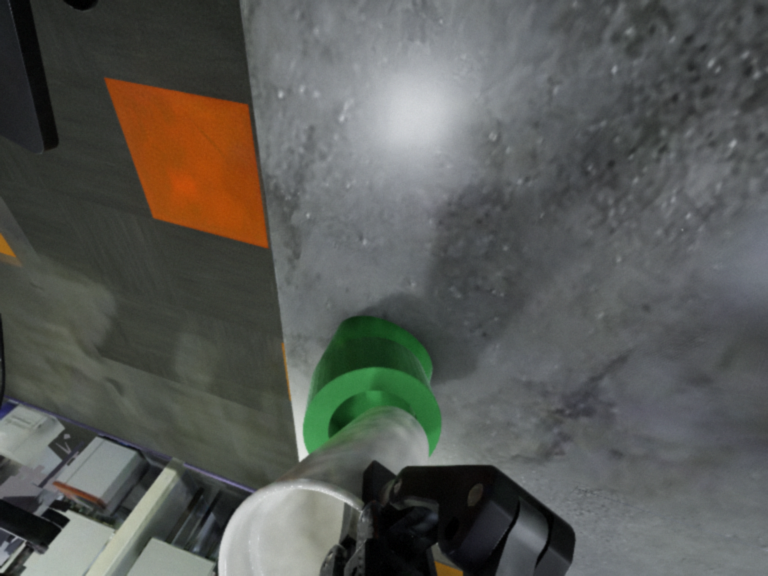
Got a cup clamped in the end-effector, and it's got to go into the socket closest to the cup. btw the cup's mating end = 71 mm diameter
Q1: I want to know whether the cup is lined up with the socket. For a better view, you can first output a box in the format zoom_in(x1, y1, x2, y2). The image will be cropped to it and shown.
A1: zoom_in(220, 256, 540, 576)
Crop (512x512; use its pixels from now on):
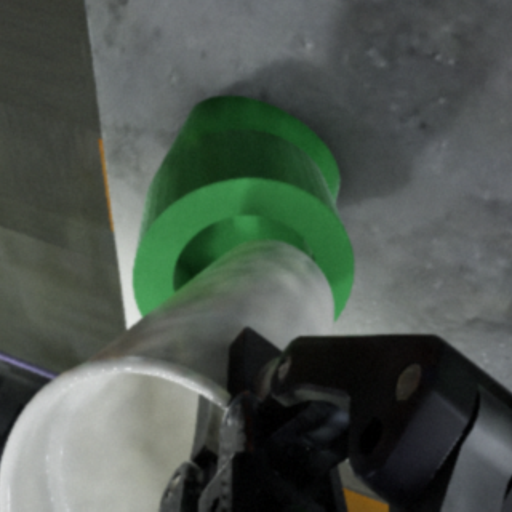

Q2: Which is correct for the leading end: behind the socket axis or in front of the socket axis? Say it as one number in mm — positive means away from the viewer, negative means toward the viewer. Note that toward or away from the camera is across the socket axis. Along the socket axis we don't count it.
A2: 3

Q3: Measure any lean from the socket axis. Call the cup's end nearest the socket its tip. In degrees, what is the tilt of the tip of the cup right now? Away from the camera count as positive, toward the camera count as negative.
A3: +18.2°

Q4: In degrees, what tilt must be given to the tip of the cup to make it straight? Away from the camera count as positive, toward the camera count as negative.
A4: -18.2°

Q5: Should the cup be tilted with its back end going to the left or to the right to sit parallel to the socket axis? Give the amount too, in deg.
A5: 17.5° right

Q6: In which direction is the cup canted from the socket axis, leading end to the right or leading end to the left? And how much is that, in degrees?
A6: 17.5° right

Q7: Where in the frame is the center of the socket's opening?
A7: (245, 278)

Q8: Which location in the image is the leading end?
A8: (269, 302)

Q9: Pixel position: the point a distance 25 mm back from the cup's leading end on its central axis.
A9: (257, 325)

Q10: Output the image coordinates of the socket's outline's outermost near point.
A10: (236, 216)

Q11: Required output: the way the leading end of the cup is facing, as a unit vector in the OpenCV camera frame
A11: [0.24, -0.01, 0.97]

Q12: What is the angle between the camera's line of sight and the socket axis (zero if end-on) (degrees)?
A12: 37.0

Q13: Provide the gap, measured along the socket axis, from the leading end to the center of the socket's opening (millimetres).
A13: 18

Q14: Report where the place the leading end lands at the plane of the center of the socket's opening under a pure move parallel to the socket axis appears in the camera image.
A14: (266, 280)

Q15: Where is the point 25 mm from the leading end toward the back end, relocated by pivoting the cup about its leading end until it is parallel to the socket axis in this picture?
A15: (275, 339)

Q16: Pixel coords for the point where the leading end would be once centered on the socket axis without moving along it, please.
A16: (248, 301)
